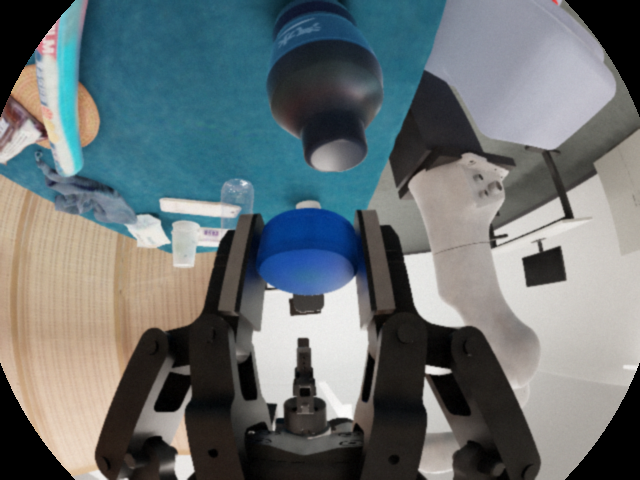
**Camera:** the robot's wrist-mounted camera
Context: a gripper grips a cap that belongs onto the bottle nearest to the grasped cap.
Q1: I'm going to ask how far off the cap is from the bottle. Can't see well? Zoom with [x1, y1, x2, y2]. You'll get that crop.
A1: [150, 90, 380, 320]
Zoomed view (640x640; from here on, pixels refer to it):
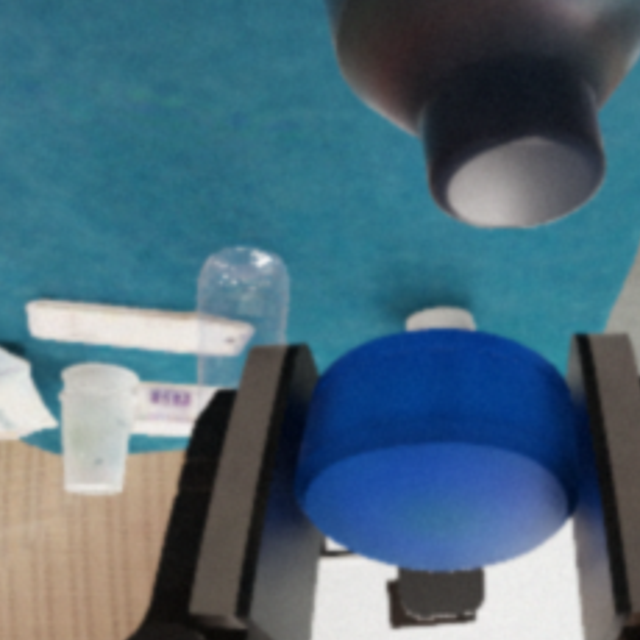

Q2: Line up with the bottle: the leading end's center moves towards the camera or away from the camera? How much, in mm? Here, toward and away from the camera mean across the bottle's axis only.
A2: 2.3 mm away

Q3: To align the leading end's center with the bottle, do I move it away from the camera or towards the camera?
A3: Away

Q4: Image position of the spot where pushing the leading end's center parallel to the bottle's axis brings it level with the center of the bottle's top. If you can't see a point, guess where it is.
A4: (423, 191)

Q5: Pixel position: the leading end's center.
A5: (441, 418)

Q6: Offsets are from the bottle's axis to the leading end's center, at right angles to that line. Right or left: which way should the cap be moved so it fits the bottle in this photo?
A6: right

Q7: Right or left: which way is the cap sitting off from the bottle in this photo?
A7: left

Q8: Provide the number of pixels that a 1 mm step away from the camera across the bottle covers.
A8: 3.6

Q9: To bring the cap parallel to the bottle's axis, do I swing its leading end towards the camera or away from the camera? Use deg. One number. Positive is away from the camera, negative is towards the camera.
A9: -25

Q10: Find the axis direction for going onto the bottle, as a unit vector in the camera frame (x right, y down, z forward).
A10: [-0.10, -0.96, 0.25]

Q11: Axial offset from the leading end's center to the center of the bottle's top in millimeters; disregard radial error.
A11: 35.5 mm

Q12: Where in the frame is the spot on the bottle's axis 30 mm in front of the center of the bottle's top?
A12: (546, 371)

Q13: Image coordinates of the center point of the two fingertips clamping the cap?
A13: (440, 417)

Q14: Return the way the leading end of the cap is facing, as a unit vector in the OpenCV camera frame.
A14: [-0.02, -0.77, 0.64]

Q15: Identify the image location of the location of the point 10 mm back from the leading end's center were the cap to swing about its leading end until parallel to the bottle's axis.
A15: (447, 493)

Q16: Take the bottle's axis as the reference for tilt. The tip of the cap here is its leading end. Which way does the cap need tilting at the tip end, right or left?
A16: Left

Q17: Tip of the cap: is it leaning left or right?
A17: Right.

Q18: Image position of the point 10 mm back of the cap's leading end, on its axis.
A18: (440, 481)

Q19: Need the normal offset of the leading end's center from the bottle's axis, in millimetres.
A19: 14.8
